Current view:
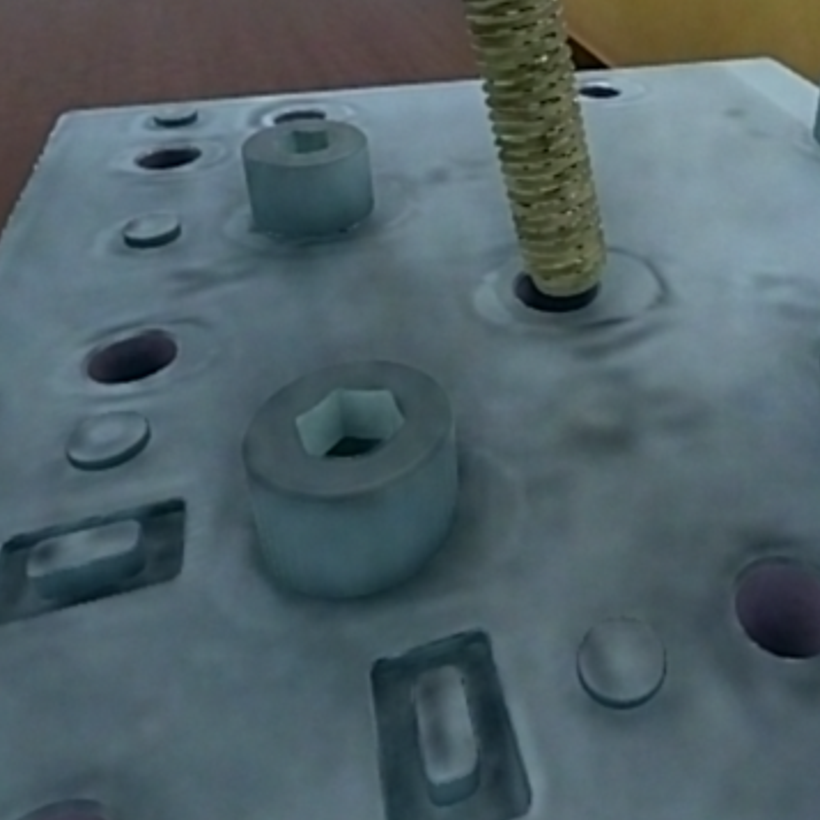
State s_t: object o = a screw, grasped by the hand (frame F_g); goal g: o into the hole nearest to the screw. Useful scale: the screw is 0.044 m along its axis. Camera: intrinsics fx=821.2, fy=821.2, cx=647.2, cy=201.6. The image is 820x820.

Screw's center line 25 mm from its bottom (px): (516, 19)
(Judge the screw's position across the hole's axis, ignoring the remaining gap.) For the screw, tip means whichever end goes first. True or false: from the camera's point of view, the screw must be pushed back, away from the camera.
True
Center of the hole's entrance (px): (556, 286)
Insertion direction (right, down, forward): [-0.06, 0.88, 0.47]
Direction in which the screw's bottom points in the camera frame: [0.13, 0.88, 0.45]
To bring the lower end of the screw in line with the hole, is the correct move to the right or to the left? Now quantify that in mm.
Left, 1 mm
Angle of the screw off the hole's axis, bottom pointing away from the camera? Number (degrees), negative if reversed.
-1
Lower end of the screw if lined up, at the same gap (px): (557, 266)
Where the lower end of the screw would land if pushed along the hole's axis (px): (570, 300)
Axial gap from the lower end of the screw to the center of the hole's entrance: 2 mm
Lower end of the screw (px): (570, 279)
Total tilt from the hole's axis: 11 degrees
